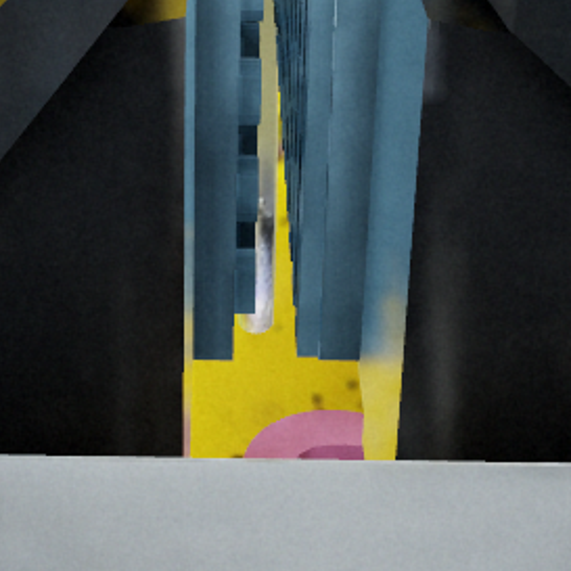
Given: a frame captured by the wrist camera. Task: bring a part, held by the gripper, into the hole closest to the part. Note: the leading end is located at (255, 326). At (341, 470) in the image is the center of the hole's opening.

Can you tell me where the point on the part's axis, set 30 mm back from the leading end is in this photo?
(266, 25)
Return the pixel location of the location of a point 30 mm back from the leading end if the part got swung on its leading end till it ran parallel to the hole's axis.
(269, 30)
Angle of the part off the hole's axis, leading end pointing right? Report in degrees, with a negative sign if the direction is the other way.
1
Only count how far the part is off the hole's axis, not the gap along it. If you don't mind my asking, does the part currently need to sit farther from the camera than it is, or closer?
closer
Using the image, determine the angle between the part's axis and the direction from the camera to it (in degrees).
61°
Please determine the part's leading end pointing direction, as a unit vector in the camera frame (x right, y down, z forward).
[-0.03, 0.97, 0.26]
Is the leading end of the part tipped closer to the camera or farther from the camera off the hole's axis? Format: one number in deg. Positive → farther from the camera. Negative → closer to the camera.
-3
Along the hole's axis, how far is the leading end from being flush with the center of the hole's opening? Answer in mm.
12.6 mm
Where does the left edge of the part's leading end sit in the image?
(237, 325)
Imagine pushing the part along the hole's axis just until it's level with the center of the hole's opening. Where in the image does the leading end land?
(249, 437)
